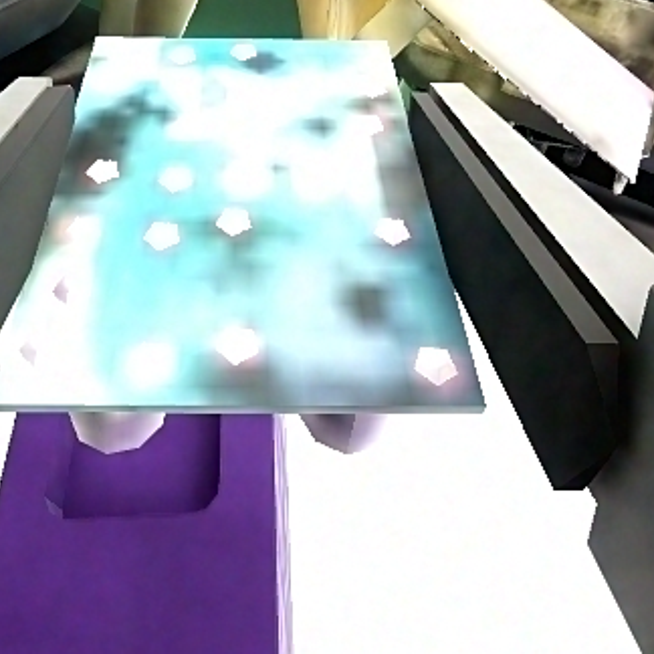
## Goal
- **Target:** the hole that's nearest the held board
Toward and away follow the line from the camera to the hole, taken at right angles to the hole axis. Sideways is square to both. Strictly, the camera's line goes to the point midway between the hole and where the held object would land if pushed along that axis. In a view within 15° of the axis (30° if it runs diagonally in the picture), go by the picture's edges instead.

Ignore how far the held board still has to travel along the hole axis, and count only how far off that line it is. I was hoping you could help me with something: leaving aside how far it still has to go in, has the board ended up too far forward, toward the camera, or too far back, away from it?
forward
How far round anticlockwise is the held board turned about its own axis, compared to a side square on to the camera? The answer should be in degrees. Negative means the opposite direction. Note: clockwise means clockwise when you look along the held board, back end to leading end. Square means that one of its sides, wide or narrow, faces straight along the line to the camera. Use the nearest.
-1
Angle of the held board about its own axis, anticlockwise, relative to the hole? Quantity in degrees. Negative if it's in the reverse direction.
0
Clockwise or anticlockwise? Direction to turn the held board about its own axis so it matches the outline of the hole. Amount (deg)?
0°
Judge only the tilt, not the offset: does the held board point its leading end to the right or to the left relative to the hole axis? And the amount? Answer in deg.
10° left
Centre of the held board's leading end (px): [237, 261]
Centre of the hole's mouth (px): [142, 386]
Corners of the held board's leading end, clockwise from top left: [131, 131], [349, 135], [399, 463], [62, 456]
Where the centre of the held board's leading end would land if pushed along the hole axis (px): [288, 439]
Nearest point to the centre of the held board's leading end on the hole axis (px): [22, 203]
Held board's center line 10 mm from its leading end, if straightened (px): [224, 219]
